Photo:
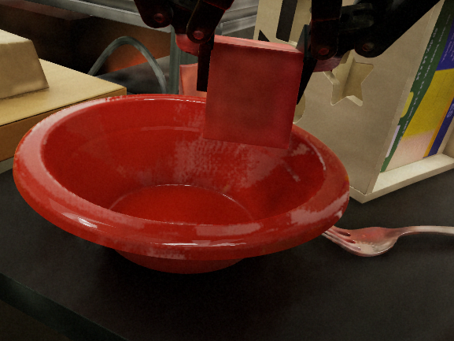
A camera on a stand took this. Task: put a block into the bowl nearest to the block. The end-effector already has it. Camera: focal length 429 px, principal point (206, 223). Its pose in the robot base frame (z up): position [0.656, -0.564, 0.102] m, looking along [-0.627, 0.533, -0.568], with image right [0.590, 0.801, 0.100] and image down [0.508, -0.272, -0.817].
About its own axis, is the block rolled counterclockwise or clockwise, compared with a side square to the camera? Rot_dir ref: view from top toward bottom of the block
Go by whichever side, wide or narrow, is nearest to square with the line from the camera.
Counterclockwise

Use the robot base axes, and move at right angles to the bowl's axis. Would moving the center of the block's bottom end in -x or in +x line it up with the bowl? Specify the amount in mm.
5.9 mm -x

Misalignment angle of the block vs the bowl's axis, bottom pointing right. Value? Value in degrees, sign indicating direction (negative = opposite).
0

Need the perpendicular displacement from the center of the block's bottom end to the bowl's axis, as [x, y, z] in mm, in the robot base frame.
[-5.9, -33.5, 0.0]

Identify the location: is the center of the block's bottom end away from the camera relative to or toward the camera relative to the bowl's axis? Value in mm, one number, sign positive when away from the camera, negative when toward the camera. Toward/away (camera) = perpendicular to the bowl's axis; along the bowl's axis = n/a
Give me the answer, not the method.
17.2

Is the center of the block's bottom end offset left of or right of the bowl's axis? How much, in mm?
29.4 mm right

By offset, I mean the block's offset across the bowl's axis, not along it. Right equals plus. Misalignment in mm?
29.4 mm

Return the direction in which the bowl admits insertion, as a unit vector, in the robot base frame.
[0.00, 0.00, -1.00]

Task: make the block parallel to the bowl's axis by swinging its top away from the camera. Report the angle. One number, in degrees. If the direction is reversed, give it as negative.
-7

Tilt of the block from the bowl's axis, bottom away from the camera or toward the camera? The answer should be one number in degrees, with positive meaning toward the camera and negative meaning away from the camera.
7

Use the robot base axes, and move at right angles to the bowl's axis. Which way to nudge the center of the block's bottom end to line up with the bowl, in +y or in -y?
-y
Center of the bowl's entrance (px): (188, 146)
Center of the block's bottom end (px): (242, 132)
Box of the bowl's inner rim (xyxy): [42, 99, 324, 223]
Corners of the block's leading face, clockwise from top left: (204, 117), (276, 125), (288, 150), (201, 139)
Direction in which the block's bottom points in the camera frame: [-0.11, 0.88, 0.46]
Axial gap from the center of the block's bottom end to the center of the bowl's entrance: 4.8 mm
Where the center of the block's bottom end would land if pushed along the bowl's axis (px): (241, 139)
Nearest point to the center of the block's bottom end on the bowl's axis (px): (188, 137)
